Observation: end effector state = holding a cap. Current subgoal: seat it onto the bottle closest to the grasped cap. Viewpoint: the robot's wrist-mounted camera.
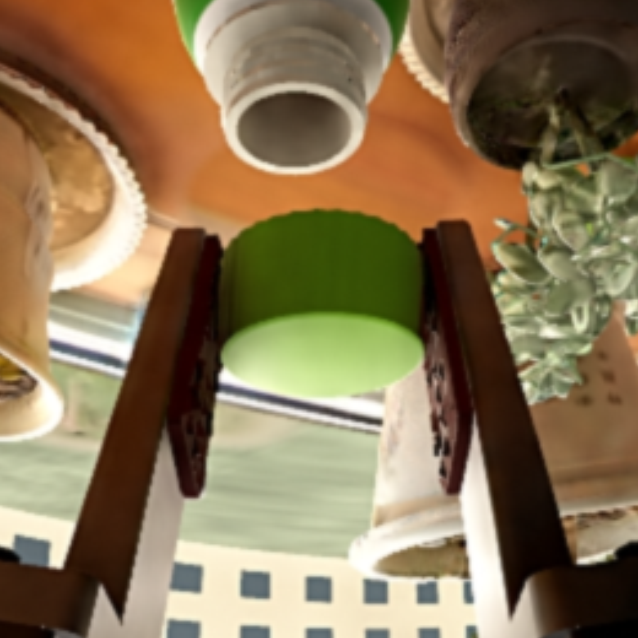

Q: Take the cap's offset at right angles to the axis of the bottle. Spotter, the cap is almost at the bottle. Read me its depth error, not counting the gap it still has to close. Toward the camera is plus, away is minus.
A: -1.6 mm
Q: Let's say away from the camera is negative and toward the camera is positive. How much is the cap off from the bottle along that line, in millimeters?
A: -1.6 mm
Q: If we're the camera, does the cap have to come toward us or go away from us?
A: toward us
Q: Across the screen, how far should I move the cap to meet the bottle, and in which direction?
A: 3.9 mm to the left
